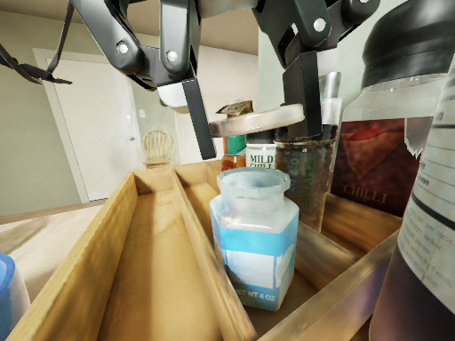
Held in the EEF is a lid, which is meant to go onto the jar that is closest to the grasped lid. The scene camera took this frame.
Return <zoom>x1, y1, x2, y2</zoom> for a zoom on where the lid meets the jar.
<zoom>190, 70, 330, 210</zoom>
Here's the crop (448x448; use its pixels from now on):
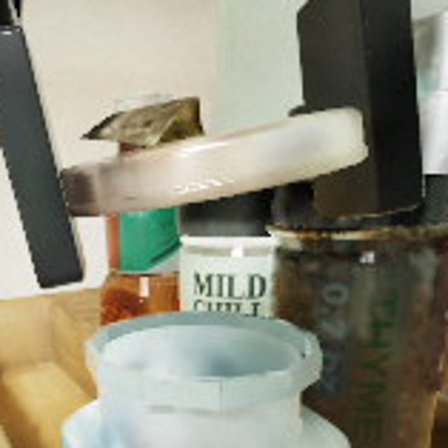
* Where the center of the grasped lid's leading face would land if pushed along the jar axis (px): [201, 338]
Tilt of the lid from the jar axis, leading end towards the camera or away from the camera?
Away
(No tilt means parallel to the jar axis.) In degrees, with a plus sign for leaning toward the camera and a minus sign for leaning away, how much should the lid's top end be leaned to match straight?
-4°
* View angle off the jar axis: 72°
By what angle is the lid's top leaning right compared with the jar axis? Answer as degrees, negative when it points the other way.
-8
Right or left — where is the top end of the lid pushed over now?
It is pushed over to the left.
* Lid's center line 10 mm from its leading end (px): [193, 124]
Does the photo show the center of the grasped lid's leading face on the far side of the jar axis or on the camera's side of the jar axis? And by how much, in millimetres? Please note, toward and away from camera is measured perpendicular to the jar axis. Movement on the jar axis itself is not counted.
0.0 mm
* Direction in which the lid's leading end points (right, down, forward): [0.20, 0.93, 0.31]
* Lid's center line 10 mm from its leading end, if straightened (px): [201, 123]
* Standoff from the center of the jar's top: 27.4 mm
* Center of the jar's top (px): [198, 338]
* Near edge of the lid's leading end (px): [204, 201]
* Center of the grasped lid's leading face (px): [201, 186]
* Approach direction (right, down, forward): [0.04, 0.96, 0.27]
